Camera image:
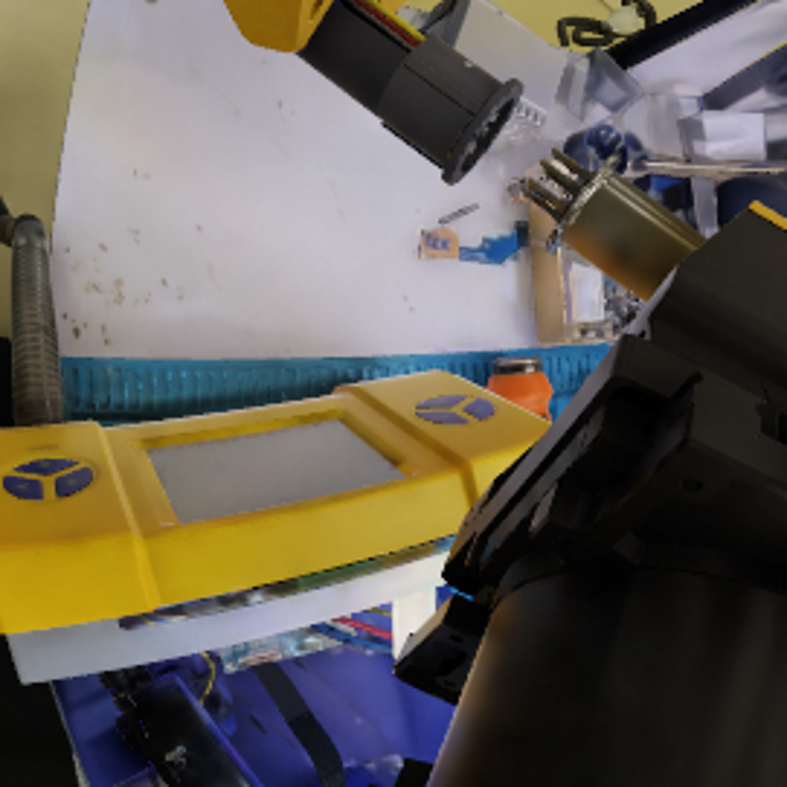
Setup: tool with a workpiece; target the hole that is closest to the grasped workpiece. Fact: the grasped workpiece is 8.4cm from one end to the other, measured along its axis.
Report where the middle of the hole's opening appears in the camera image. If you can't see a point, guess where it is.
[487, 135]

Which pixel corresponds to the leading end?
[539, 170]

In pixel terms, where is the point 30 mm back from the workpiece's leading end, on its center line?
[641, 245]

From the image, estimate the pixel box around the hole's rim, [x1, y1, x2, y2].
[460, 98, 514, 171]

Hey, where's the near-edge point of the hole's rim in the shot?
[482, 131]

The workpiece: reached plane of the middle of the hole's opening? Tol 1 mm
No

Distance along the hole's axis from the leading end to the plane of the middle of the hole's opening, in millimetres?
14.7 mm

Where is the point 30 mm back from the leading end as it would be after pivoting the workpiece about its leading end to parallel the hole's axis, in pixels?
[641, 243]

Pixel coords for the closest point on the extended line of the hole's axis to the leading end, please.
[537, 171]

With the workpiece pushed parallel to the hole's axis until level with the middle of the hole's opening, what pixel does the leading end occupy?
[489, 134]

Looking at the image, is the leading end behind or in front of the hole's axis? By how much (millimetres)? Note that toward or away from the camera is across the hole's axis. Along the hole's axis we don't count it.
Hard to tell from this view: probably between 6.0 mm in front and 13.0 mm behind. I'd look again from closer, or from another side.

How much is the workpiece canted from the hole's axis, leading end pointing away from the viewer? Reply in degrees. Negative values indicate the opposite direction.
+6

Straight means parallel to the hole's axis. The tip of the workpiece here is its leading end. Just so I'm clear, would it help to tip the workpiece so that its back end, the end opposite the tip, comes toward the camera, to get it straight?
No
